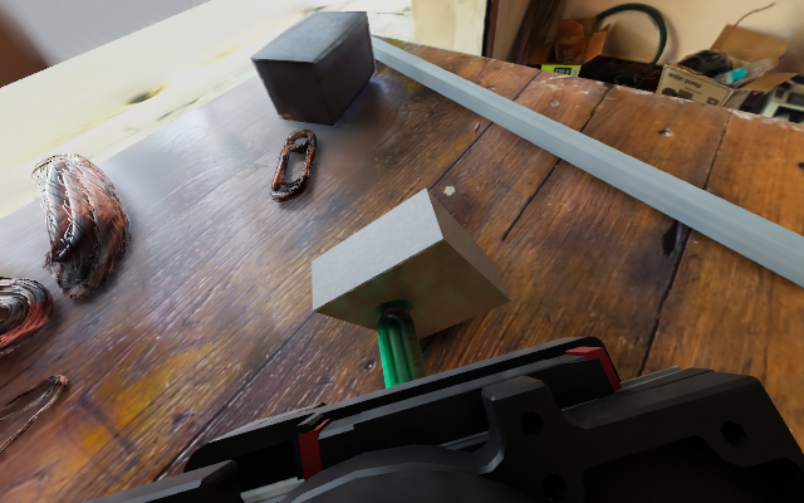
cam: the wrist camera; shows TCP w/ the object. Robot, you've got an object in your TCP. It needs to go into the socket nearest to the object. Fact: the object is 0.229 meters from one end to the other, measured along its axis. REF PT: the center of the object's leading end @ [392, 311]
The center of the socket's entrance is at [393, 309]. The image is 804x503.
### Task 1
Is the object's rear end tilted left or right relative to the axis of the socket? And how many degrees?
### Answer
1° right
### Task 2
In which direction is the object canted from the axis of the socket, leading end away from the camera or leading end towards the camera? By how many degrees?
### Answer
1° away
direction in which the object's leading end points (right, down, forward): [-0.21, -0.79, 0.58]
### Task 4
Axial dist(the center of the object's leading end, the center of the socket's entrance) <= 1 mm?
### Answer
yes
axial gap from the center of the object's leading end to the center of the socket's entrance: 0.6 mm
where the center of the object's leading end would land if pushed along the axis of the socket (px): [392, 310]
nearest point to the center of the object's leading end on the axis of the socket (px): [393, 311]
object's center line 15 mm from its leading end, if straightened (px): [397, 340]
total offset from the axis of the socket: 0.7 mm
